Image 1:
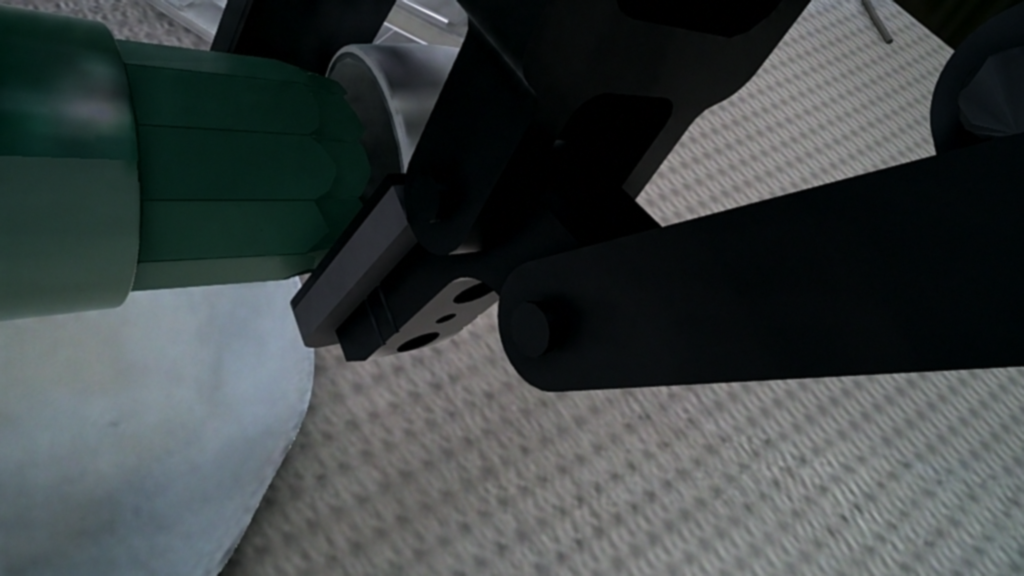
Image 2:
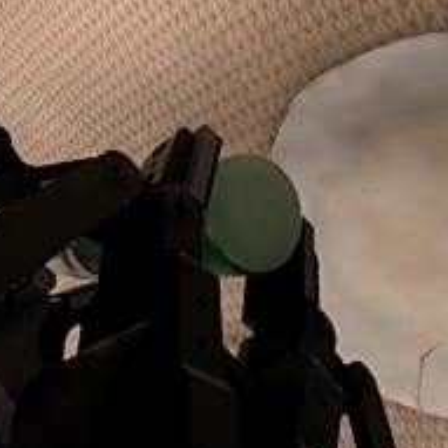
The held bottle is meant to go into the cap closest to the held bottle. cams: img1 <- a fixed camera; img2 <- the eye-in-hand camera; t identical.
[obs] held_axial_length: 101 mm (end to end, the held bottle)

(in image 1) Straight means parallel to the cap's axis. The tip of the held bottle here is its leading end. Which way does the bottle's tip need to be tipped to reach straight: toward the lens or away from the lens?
Toward the lens, by 9°.

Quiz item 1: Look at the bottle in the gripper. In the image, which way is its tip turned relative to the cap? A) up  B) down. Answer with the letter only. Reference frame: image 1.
B
